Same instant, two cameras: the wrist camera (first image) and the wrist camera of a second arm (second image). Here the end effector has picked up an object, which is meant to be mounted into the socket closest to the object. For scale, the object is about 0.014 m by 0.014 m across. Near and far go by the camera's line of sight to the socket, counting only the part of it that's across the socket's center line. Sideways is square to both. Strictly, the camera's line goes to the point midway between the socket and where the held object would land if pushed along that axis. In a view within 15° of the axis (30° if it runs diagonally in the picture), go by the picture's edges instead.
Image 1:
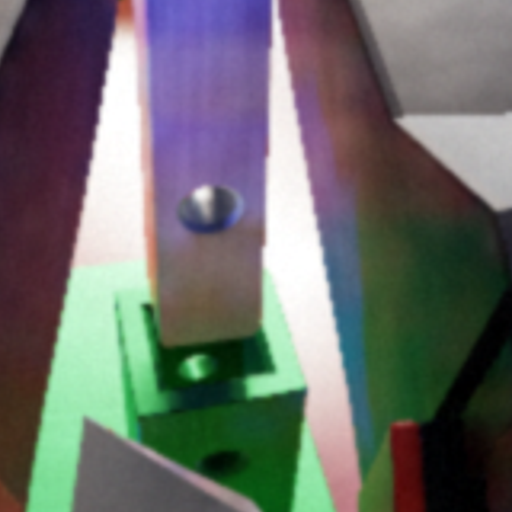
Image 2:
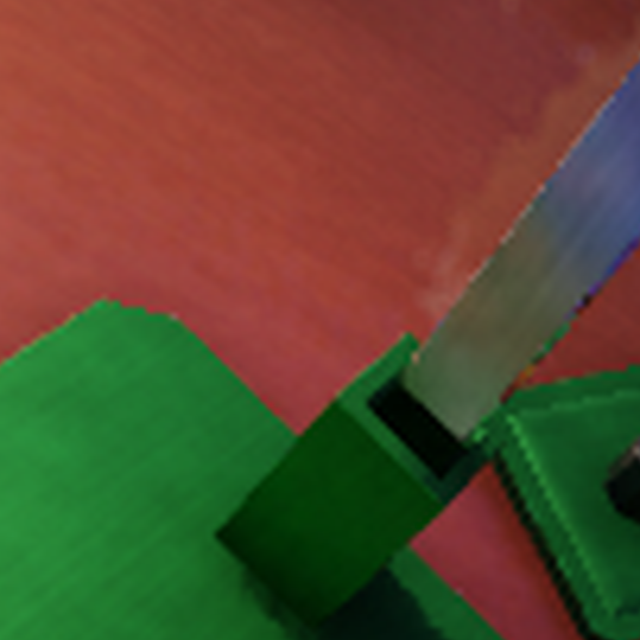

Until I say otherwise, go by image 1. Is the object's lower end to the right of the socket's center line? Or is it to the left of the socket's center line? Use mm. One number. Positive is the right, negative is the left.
-0.6
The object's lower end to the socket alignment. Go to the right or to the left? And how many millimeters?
0.6 mm right
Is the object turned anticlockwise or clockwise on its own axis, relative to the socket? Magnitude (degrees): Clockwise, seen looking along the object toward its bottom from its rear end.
2° clockwise
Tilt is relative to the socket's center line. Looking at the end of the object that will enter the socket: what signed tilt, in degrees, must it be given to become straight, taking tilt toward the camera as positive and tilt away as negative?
-4°
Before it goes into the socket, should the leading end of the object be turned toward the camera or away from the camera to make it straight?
away
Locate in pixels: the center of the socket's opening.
(206, 338)
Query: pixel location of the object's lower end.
(202, 311)
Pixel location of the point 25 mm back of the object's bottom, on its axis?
(201, 184)
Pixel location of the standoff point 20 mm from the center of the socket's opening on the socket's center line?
(206, 253)
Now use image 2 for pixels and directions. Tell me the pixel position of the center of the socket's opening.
(427, 417)
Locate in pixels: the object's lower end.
(448, 396)
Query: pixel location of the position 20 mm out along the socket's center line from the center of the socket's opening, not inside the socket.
(495, 348)
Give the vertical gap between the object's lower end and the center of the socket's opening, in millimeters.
7.0
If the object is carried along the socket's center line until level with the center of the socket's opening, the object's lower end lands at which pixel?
(425, 419)
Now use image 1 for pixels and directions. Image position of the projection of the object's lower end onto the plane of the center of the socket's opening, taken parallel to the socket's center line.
(202, 339)
